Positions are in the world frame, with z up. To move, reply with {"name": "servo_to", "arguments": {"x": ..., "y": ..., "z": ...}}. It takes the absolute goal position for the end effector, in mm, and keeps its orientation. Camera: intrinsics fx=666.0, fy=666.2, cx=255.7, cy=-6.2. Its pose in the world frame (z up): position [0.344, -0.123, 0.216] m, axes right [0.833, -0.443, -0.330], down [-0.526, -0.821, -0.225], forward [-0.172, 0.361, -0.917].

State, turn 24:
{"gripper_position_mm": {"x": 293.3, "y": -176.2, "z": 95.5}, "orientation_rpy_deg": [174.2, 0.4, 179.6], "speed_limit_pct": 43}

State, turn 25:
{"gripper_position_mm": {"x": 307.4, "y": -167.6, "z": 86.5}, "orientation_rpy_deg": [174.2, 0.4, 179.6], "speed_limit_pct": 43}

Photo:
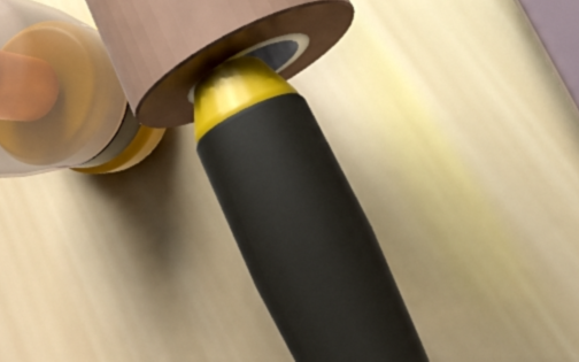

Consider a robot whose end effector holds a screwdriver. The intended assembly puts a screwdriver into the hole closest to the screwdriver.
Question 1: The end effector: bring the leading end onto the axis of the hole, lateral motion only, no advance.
{"name": "servo_to", "arguments": {"x": 308.6, "y": -167.6, "z": 73.2}}
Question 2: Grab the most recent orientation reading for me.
[174.2, 0.4, 179.6]
